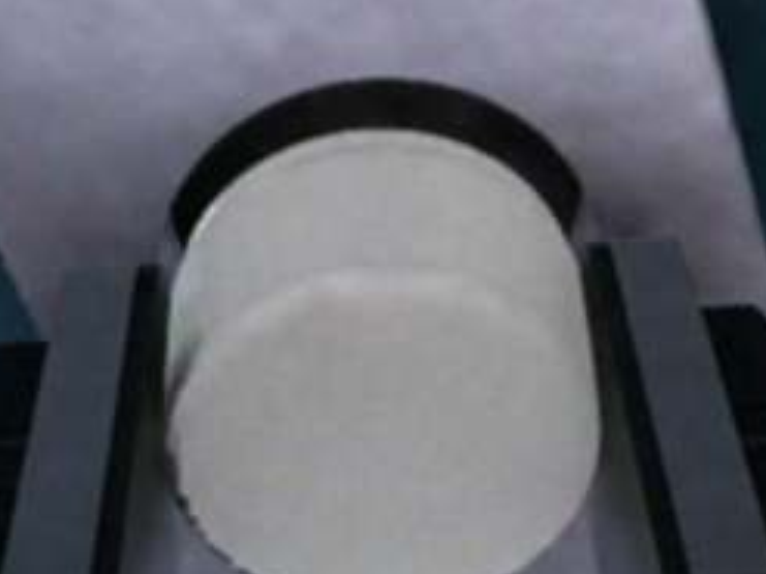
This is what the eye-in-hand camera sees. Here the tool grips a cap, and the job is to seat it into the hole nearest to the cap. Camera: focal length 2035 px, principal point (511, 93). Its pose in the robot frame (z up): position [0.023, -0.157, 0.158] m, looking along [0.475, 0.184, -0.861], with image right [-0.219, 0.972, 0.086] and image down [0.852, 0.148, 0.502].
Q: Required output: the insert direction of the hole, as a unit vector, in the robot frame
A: [0.00, 0.00, -1.00]
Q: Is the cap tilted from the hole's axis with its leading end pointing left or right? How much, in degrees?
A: 0°
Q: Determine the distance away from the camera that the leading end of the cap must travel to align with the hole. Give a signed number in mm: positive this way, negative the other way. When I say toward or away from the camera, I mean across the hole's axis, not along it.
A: -2
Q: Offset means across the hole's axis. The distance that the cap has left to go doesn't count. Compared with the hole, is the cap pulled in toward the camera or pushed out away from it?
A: Pushed out
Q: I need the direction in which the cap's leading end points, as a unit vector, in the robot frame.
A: [0.00, 0.01, -1.00]
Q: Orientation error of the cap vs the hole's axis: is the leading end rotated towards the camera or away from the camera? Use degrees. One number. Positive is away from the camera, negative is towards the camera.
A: 0
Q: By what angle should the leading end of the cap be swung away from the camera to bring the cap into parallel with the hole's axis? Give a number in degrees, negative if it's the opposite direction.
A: 0
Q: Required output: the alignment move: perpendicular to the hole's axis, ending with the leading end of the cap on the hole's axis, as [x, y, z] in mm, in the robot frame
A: [-2.1, -0.2, 0.0]
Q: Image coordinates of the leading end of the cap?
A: (377, 295)
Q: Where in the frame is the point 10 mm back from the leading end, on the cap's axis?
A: (380, 376)
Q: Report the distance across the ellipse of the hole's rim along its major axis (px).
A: 438 px
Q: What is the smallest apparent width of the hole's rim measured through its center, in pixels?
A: 359 px
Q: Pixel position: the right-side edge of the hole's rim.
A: (598, 255)
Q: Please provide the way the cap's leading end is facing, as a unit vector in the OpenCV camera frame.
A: [-0.08, -0.50, 0.86]
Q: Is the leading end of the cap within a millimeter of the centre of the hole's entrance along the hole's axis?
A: yes
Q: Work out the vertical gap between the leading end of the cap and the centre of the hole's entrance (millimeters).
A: 1 mm
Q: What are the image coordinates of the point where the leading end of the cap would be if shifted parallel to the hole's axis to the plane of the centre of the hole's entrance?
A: (377, 290)
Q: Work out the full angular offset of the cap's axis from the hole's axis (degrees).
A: 1°
